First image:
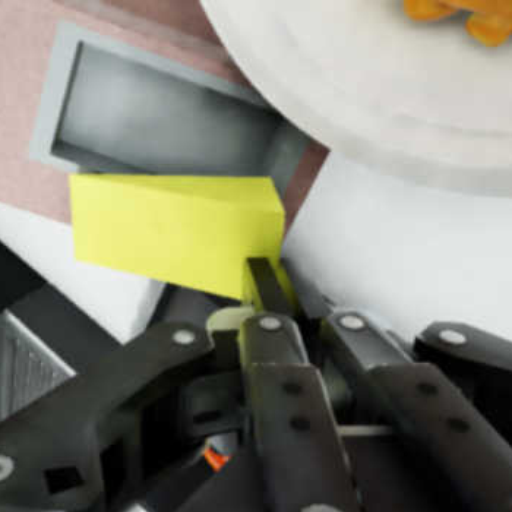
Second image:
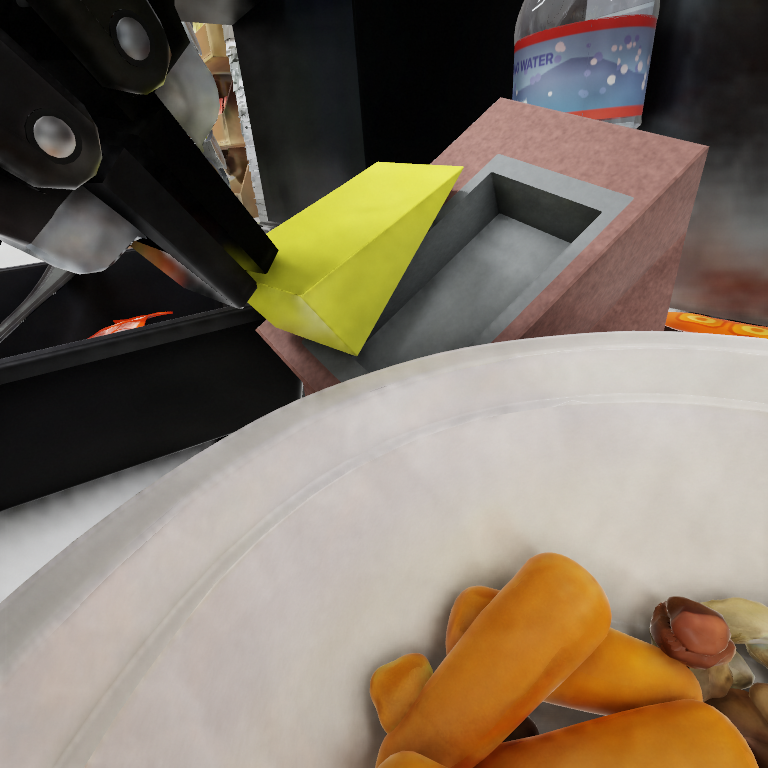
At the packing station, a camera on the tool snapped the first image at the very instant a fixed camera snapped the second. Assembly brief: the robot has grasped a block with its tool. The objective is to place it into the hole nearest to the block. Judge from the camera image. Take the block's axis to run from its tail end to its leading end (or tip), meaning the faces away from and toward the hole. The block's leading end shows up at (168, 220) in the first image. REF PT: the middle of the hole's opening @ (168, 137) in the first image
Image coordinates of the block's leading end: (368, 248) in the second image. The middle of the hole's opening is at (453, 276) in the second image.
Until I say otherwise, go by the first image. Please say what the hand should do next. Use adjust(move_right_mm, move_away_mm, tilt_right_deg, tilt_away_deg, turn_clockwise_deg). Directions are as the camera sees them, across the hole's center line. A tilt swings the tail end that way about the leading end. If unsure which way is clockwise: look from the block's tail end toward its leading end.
adjust(-2.7, -24.5, -3, 1, 18)
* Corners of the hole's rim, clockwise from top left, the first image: (78, 39), (296, 119), (247, 223), (48, 154)
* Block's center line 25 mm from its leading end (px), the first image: (170, 257)
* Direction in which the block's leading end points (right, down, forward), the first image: [0.02, -0.48, 0.87]
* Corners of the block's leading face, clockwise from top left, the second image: (378, 162), (464, 168), (357, 357), (275, 327)
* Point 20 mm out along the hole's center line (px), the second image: (432, 217)
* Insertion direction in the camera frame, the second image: [0.36, 0.45, 0.82]
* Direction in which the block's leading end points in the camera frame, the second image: [0.38, 0.40, 0.83]
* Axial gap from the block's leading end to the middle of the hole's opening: 5.9 mm
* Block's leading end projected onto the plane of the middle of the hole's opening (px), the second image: (376, 263)
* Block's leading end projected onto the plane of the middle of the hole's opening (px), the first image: (169, 212)
